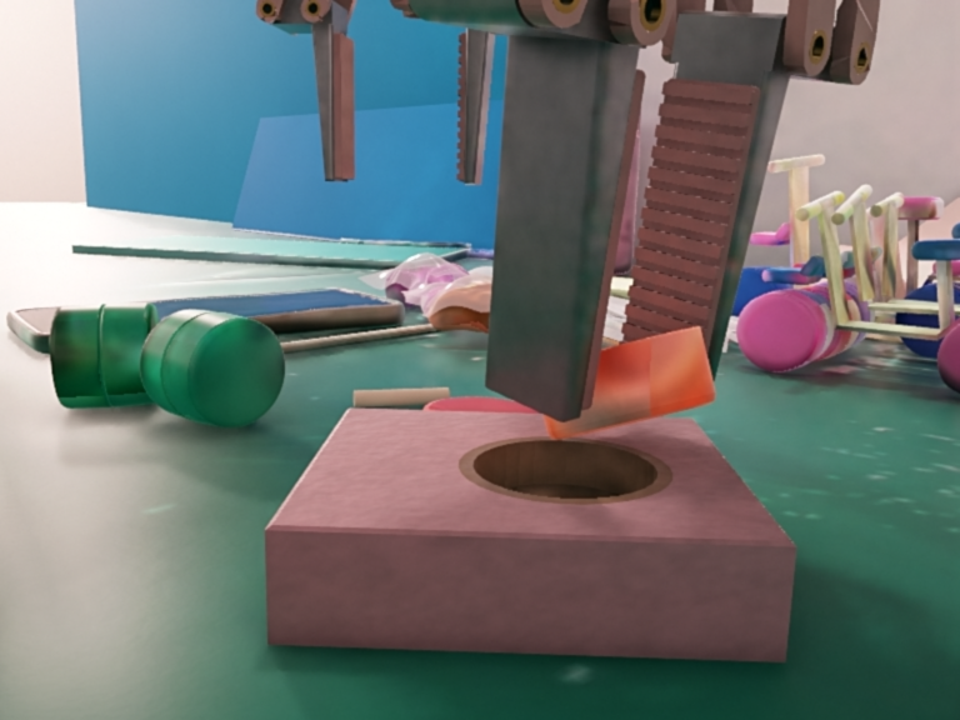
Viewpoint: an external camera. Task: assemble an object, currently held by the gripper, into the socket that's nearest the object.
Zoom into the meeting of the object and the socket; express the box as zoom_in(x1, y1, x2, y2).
zoom_in(400, 180, 890, 670)
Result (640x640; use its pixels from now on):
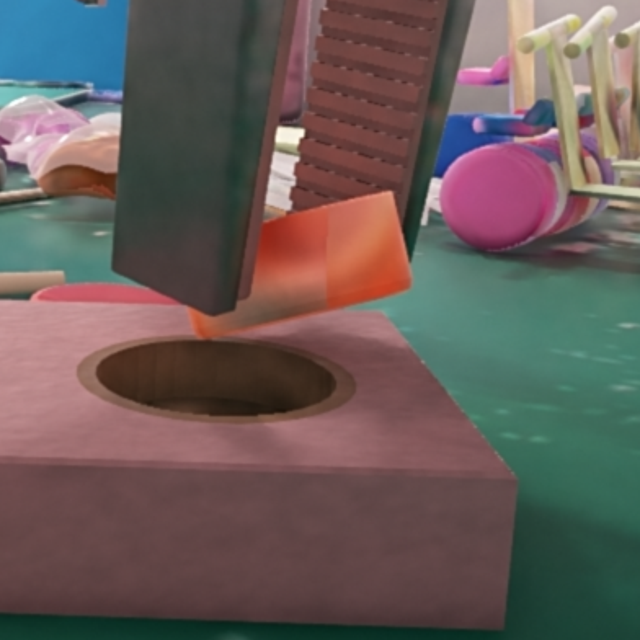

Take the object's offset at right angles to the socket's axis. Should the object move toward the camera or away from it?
toward

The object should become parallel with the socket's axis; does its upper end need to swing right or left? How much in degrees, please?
17° right

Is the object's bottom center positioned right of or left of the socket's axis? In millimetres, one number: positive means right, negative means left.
+12.3

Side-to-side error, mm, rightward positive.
12.3 mm

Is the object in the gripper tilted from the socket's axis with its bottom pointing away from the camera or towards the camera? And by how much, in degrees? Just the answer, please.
15° towards

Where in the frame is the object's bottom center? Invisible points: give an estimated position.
(303, 315)

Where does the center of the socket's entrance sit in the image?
(214, 374)

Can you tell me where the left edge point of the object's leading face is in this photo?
(195, 341)

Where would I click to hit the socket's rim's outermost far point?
(219, 340)

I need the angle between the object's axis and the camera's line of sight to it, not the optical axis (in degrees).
89

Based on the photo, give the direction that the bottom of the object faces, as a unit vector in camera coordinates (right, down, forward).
[0.23, 0.97, -0.09]

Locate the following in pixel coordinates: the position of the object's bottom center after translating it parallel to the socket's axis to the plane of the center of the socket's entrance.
(301, 362)
